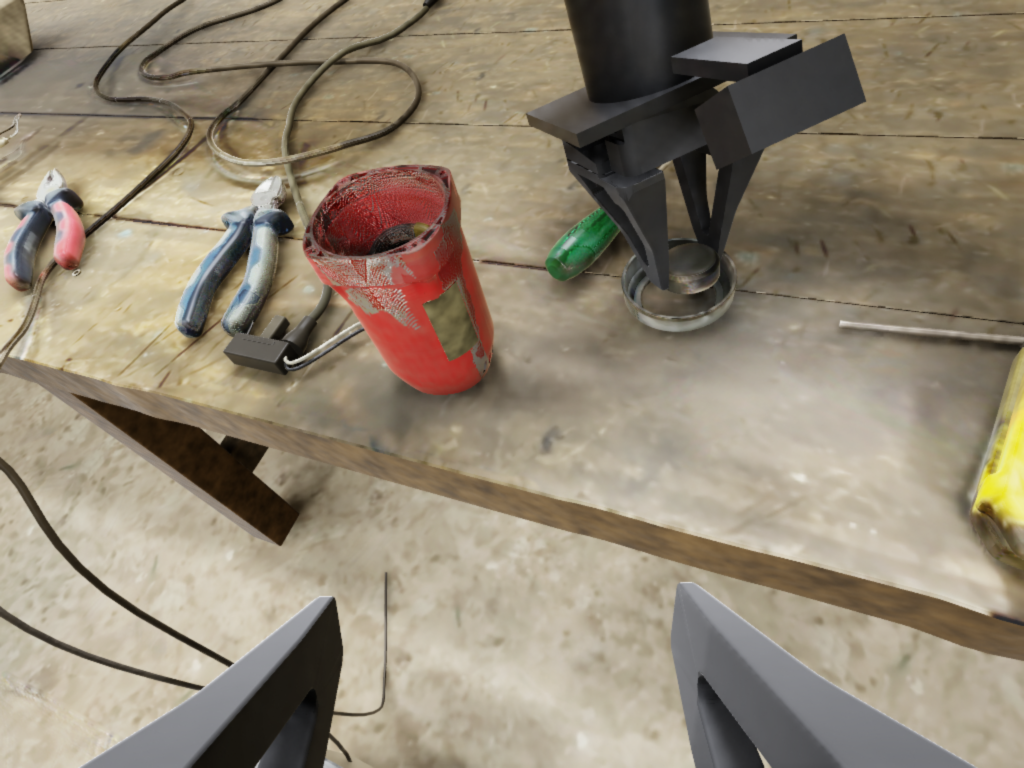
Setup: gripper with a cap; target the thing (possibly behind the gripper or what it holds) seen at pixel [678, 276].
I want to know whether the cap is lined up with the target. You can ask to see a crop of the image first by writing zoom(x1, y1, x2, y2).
zoom(570, 190, 810, 430)
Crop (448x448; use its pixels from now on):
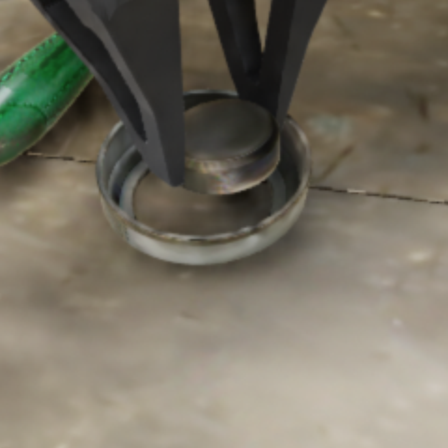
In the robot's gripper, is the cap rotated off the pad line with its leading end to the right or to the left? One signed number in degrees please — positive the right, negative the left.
0
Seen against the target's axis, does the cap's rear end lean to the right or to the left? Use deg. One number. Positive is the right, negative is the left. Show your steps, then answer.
Leading end at (222, 160)
10 mm back along its center line: (220, 132)
If it were straight, that would be at (223, 135)
The difference has a component of 3.2 px to the left
At about 3.67 px/mm, that's 3.2 / 3.67 = 0.9 mm
Its rear end leans asin(0.9 / 10) = 5° that way, so its leading end points to the right
=> -5
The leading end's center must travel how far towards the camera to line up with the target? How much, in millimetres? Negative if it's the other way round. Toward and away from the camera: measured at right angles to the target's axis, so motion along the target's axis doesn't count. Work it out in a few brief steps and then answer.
Leading end at (222, 160), target at (201, 160)
Gap along the axis ≈ 7.1 mm
Pushed straight in, it lands at (222, 177)
Its miss has a component of 17.8 px nearer to the camera
Scale that way ≈ 2.44 px/mm
Offset = 17.8 / 2.44 = 7.3 mm
=> -7.3
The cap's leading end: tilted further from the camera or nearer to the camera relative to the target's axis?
nearer
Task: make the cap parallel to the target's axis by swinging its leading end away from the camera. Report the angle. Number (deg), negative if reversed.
7
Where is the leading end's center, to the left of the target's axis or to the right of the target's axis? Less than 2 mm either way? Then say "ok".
right
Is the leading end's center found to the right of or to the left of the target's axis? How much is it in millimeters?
5.9 mm right
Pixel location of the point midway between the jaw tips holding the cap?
(216, 153)
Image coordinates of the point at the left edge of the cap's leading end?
(166, 165)
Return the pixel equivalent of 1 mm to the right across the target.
3.5
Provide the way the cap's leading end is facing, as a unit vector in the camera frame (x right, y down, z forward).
[0.27, 0.67, 0.69]
